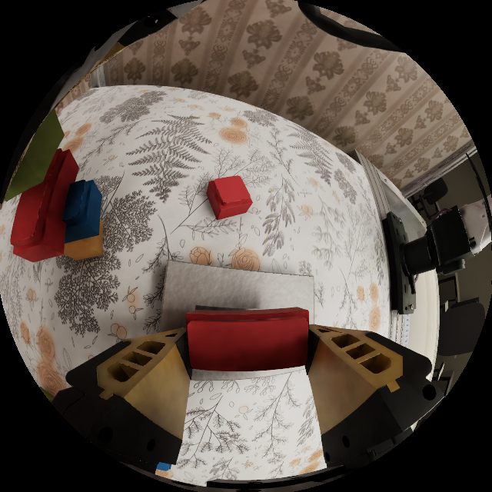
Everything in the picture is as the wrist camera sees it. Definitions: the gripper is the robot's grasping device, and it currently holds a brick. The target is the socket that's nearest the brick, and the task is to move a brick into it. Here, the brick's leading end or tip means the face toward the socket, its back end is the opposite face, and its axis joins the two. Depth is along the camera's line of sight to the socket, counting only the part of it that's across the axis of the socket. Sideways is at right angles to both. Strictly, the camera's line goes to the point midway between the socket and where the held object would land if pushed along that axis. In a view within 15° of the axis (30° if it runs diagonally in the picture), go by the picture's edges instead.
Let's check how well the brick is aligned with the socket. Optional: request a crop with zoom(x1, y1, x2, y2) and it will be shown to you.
zoom(130, 240, 290, 400)
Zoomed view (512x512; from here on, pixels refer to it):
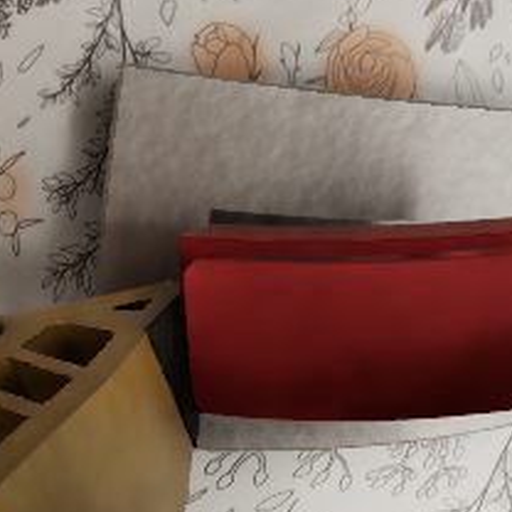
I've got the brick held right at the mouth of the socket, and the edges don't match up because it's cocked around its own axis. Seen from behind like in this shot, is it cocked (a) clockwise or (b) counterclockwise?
b
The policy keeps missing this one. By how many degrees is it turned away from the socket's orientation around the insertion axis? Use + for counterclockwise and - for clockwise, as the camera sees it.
5°
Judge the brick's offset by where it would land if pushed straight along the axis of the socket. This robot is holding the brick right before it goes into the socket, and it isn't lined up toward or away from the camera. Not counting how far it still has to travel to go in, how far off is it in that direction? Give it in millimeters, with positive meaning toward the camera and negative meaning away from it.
+0.9 mm
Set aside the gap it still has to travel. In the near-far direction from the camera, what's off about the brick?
It's too near the camera.
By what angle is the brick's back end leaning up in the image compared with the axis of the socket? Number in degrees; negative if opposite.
-13
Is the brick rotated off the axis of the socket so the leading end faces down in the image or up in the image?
Up
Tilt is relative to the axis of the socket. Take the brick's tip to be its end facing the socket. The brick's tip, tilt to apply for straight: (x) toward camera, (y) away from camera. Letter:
x
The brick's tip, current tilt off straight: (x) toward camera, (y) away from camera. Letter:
y
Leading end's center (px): (377,304)
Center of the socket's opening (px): (357,293)
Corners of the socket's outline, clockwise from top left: (210,208), (489,221), (484,353), (202,360)
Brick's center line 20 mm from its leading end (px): (378,337)
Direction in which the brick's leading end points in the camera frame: [0.00, 0.25, 0.97]
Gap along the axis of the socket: 16.1 mm
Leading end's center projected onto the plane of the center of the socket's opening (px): (353,292)
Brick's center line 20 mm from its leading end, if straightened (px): (419,325)
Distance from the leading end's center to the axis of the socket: 0.9 mm
